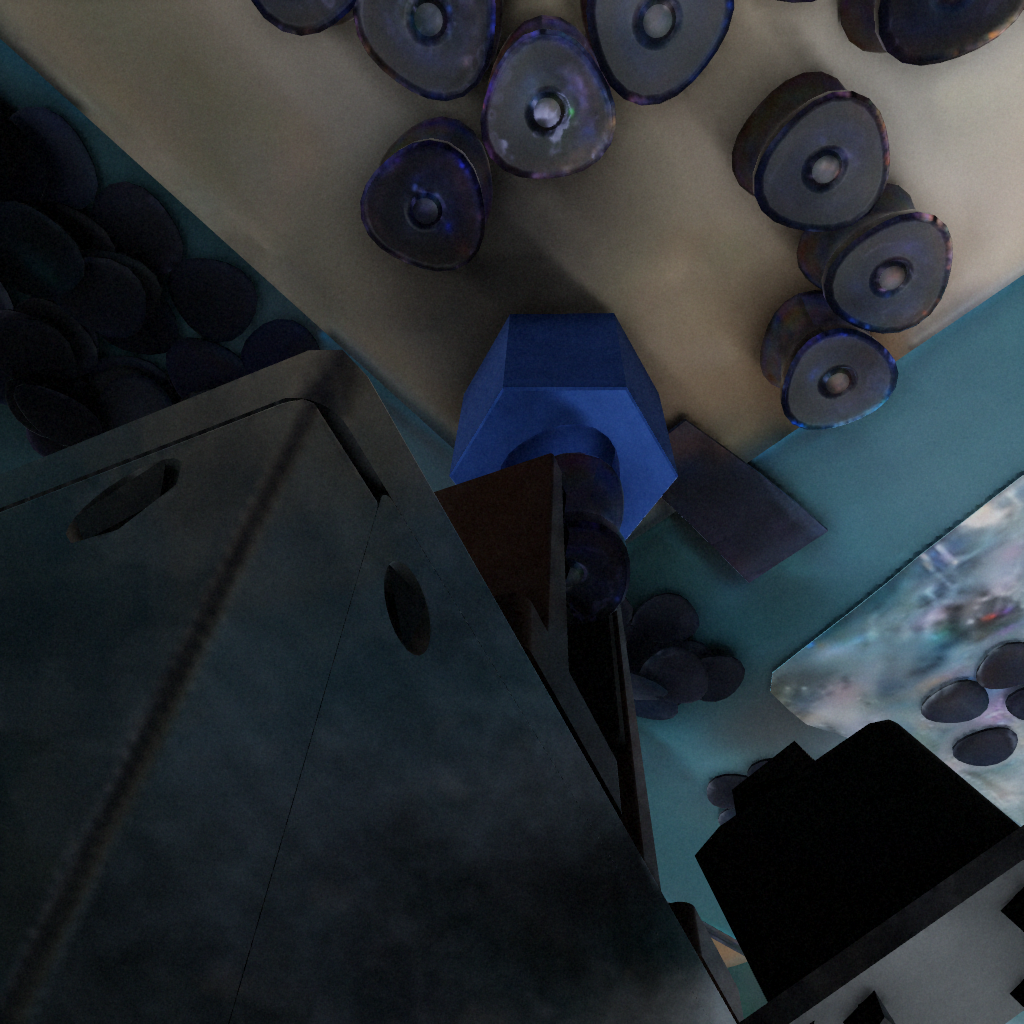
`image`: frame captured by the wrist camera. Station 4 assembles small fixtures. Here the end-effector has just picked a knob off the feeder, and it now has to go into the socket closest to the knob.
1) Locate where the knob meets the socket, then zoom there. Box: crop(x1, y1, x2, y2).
crop(410, 340, 690, 620)
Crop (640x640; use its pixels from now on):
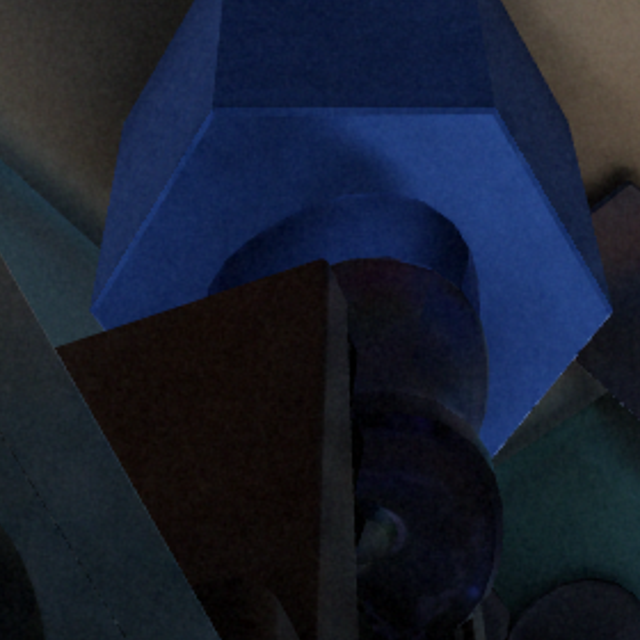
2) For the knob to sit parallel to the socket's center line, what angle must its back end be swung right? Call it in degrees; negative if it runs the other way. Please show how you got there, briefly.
Leading end at (353, 375)
10 mm back along its center line: (355, 450)
If it were straight, that would be at (355, 450)
The difference has a component of 0.5 px left
At about 12.79 px/mm, that's 0.5 / 12.79 = 0.0 mm
Its back end leans asin(0.0 / 10) = 0° that way
Answer: 0
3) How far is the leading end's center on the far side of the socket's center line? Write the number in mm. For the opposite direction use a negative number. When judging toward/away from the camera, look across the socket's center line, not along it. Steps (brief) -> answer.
Leading end at (353, 375), socket at (349, 314)
Gap along the axis ≈ 11.8 mm
Pushed straight in, it lands at (351, 296)
Its miss has a component of 18.5 px to the near side
Scale that way ≈ 9.42 px/mm
Offset = 18.5 / 9.42 = 2.0 mm
Answer: -2.0
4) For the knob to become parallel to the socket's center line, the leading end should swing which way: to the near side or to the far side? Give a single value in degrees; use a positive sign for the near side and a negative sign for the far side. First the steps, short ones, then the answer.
If it were straight, the knob would be seen about 36° from end-on
It's seen about 36° from end-on
Its back end leans 36 - 36 = 0°
Answer: 0
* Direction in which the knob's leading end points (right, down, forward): [0.04, -0.60, 0.80]
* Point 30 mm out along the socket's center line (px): (355, 537)
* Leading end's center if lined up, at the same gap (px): (352, 394)
